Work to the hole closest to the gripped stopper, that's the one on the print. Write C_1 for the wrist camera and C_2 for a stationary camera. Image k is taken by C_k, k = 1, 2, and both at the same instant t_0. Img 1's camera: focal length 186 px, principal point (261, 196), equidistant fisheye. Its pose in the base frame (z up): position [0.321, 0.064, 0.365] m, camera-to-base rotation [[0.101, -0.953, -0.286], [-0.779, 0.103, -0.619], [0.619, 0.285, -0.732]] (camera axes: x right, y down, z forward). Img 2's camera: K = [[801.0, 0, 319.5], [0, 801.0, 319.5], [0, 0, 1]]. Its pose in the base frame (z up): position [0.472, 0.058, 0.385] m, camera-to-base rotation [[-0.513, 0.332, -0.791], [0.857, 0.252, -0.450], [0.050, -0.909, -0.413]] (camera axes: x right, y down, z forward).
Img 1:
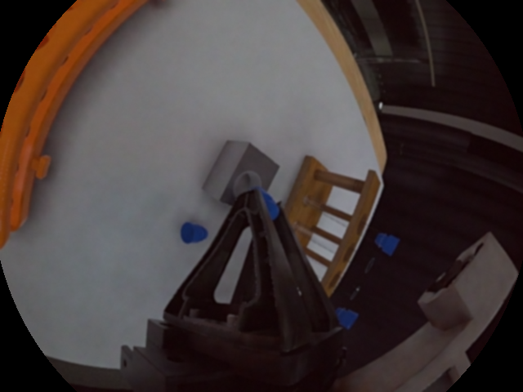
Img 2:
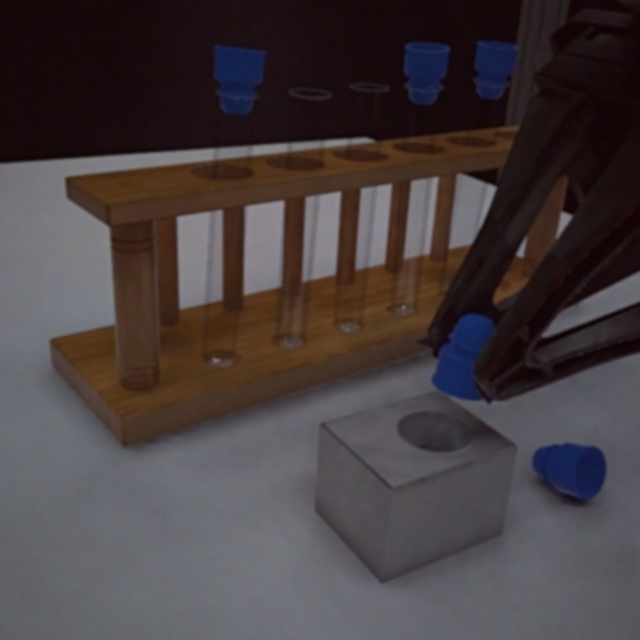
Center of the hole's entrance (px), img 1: (247, 187)
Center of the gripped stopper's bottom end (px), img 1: (254, 199)
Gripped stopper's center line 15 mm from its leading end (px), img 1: (268, 210)
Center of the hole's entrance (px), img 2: (434, 430)
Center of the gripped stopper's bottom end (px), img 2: (460, 386)
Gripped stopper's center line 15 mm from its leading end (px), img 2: (474, 336)
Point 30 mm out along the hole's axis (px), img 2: (447, 333)
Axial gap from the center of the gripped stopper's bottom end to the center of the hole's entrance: 14.3 mm
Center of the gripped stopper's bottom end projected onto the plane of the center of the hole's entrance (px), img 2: (454, 431)
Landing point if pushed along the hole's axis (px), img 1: (241, 192)

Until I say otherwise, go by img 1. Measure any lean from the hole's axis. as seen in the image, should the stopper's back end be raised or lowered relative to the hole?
it should be raised.

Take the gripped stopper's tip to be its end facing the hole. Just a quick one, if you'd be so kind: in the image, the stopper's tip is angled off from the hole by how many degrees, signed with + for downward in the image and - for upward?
-8°

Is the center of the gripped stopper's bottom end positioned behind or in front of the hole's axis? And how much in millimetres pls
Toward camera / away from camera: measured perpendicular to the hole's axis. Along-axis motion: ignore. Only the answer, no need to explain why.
In front, 2.9 mm

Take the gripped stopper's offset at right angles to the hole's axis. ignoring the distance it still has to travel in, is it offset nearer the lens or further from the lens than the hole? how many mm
nearer the lens, 2.9 mm

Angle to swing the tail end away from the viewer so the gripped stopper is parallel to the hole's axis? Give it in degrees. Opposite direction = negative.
+1
